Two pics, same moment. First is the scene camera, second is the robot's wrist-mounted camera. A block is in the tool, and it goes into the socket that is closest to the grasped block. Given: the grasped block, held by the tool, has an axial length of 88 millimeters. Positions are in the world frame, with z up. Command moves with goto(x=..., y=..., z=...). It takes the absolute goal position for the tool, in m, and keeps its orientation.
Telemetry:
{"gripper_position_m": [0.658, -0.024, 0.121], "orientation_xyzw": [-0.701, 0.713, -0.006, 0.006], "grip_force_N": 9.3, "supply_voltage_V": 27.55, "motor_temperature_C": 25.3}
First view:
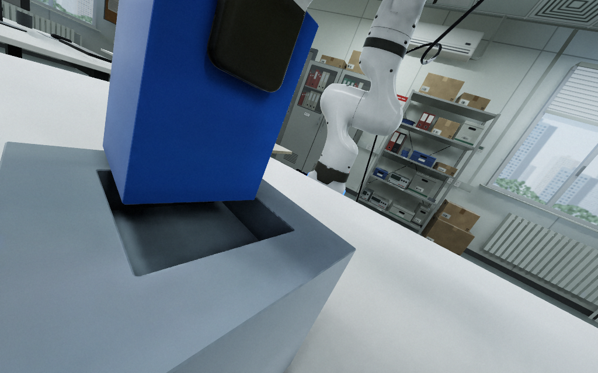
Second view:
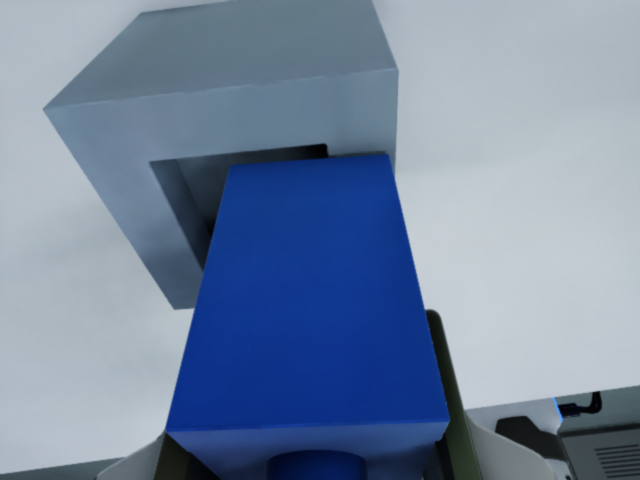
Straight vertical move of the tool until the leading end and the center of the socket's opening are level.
goto(x=0.658, y=-0.024, z=0.119)
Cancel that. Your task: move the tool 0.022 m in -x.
goto(x=0.636, y=-0.024, z=0.121)
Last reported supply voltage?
27.55 V
